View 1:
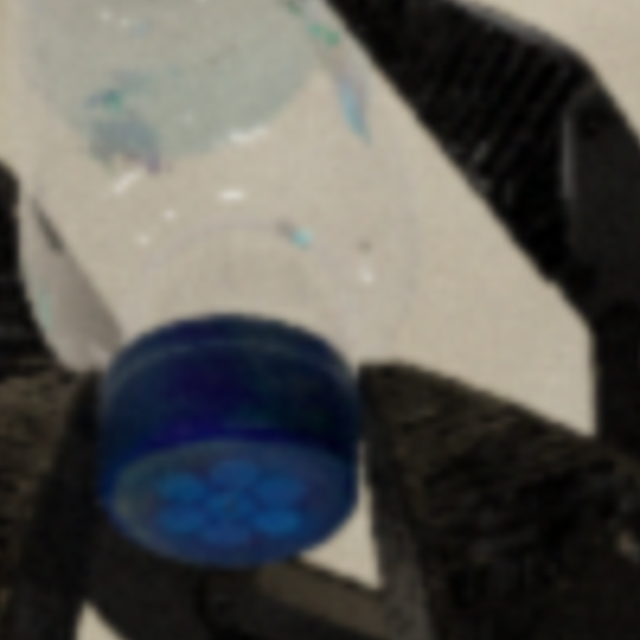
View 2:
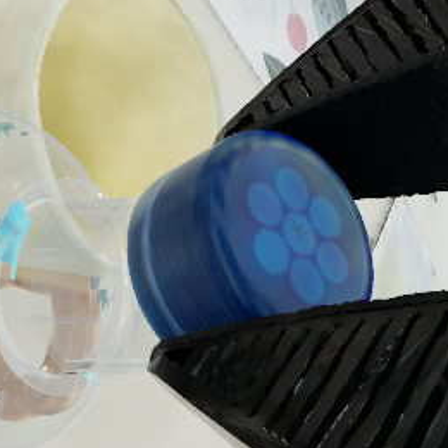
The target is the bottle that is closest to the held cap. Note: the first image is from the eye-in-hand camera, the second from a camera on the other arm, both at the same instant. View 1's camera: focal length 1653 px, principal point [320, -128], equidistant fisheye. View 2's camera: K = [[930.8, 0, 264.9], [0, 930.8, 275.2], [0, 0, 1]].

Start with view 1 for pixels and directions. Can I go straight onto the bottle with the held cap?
Not yet. Swing the held cap's rear end 9° right and 19° closer to the camera, pivoting on its leading end. Move the held cap 3.4 mm right and 3.8 mm farther from the camera. Then slide it straight on.
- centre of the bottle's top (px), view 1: [254, 378]
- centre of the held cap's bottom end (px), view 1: [229, 392]
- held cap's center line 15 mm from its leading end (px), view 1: [229, 494]
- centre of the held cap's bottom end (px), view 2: [217, 274]
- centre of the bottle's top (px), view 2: [152, 285]
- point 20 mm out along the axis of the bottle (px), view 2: [273, 282]
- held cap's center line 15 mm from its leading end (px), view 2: [291, 237]
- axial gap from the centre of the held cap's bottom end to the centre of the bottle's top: 7.8 mm
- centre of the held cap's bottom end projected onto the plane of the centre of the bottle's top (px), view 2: [173, 275]
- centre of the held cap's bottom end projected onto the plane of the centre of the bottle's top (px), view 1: [223, 359]
